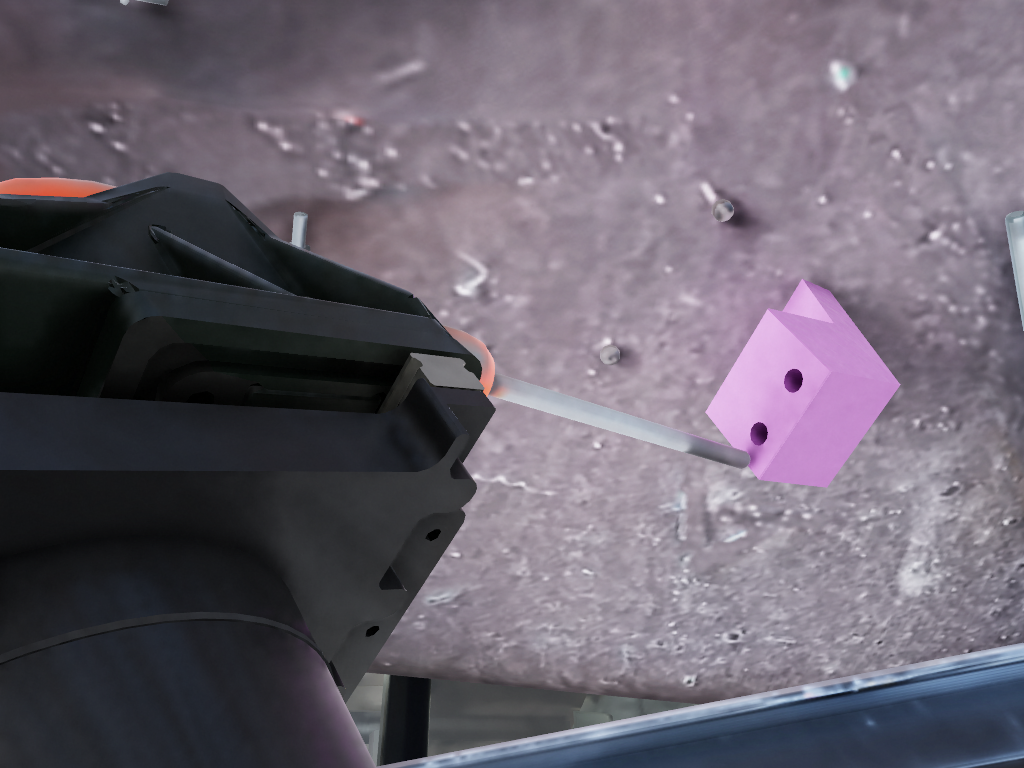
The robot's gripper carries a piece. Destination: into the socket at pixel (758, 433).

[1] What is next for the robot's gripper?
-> Tilt the piece's rear end 7.6 deg down in the image, pivoting on its leading end. Move the piece 8.1 mm up in the image and 3.5 mm towards the camera. Then guide it straight in.

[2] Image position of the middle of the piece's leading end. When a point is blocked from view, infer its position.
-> (745, 460)

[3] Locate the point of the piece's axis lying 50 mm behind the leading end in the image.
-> (606, 417)

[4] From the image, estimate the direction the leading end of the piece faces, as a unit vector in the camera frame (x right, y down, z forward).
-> [0.83, 0.26, 0.48]

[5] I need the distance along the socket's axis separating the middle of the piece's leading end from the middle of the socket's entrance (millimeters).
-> 0.2 mm

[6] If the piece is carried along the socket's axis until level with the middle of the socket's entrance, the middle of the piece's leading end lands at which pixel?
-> (746, 461)

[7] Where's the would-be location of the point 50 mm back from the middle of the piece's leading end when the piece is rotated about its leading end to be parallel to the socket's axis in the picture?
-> (600, 442)
